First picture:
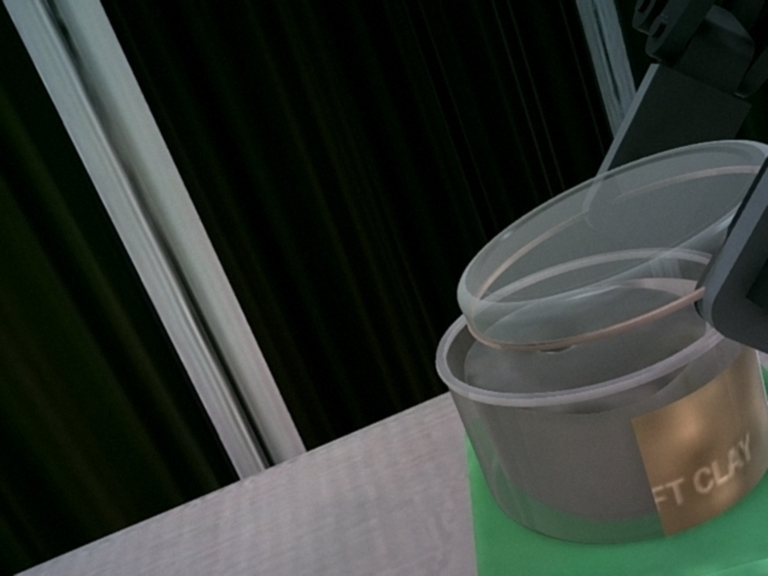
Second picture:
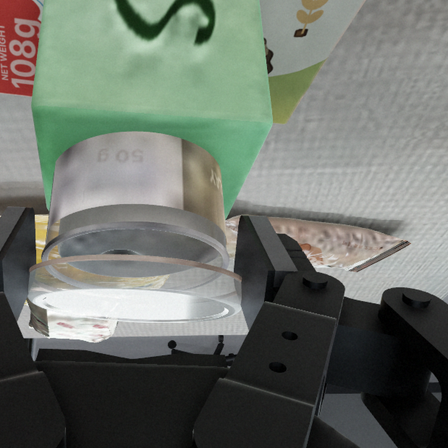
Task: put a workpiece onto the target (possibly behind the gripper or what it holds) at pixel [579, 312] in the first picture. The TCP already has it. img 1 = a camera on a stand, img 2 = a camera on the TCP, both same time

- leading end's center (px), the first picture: (621, 254)
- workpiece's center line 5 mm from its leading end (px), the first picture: (610, 231)
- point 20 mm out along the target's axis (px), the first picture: (550, 217)
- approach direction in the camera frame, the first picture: [0.35, 0.88, 0.31]
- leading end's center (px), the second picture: (136, 281)
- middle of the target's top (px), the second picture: (135, 266)
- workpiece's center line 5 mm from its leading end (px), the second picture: (135, 298)
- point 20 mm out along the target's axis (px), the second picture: (134, 329)
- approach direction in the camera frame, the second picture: [0.01, -0.90, 0.44]
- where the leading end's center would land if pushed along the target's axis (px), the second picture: (136, 254)
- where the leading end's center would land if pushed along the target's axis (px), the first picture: (632, 295)
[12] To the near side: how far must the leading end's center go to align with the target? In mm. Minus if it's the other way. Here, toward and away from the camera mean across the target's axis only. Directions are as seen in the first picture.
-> 1.7
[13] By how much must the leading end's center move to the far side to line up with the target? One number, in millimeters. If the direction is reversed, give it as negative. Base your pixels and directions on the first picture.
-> -1.7
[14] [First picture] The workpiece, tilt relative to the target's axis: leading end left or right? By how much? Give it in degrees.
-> right, 8°
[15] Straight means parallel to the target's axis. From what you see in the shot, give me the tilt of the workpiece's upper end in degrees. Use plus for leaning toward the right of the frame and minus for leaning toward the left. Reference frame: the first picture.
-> -8°
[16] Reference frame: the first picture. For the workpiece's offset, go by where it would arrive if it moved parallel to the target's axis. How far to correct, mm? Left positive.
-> 10.2 mm
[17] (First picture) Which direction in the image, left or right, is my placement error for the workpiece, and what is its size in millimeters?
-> Right, 10.2 mm
